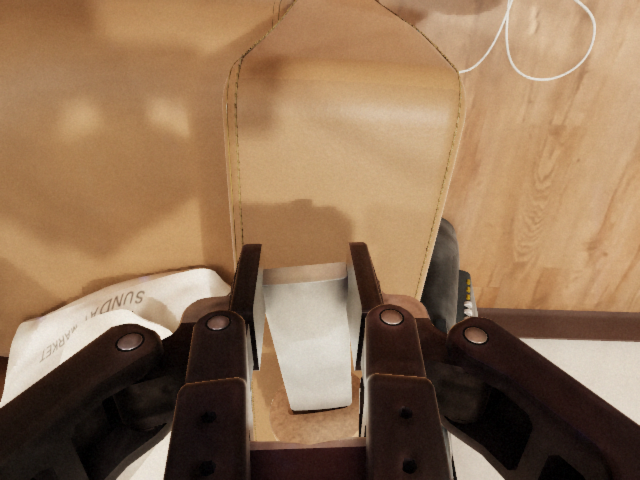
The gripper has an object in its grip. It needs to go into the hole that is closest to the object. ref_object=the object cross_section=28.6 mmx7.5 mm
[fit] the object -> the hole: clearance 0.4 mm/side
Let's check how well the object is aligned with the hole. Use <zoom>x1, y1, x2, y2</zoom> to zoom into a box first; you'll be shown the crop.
<zoom>160, 210, 430, 480</zoom>
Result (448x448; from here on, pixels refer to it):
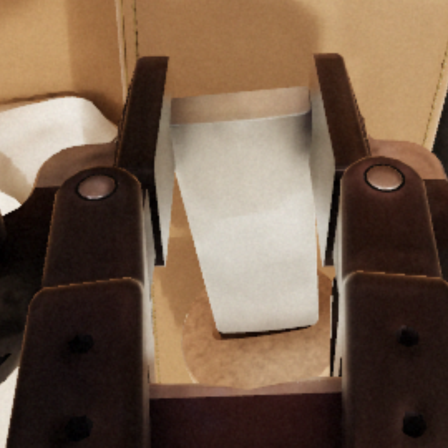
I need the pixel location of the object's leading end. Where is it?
[267, 318]
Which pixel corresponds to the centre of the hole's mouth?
[262, 323]
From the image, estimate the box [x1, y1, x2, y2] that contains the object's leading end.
[216, 301, 318, 333]
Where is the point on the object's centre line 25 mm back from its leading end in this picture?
[260, 274]
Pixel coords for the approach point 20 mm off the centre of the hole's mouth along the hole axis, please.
[247, 277]
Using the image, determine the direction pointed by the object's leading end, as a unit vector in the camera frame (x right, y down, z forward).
[0.07, 0.72, 0.69]
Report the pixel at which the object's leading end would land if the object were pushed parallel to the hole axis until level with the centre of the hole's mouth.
[270, 328]
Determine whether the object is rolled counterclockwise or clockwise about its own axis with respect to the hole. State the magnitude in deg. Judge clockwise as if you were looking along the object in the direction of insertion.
1° counterclockwise
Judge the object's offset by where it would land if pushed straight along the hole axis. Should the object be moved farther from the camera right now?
Yes
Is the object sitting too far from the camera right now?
No
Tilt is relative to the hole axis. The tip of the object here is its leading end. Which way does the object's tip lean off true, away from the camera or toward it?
Away
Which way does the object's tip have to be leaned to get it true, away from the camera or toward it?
Toward
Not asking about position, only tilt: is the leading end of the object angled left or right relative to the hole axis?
Left
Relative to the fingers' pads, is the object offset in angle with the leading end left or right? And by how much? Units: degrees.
6° right
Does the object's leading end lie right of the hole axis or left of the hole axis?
Right
